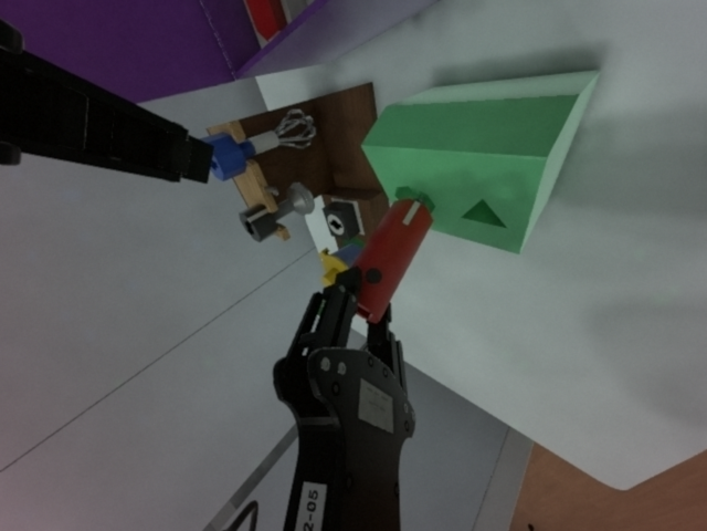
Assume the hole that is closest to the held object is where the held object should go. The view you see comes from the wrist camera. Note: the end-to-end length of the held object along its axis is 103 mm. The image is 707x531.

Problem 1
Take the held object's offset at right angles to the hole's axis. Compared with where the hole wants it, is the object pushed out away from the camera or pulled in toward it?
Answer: Pulled in
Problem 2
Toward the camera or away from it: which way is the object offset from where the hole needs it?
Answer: Toward
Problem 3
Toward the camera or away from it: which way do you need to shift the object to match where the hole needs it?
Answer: Away
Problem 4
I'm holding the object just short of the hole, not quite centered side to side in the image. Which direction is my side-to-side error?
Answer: Rightward.
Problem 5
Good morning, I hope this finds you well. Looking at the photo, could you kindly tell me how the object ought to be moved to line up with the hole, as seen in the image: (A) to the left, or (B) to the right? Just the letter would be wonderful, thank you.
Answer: A
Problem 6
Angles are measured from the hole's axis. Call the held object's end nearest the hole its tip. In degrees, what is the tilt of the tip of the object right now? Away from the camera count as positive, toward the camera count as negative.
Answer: +14°
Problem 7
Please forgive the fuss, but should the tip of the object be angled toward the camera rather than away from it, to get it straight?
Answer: Yes
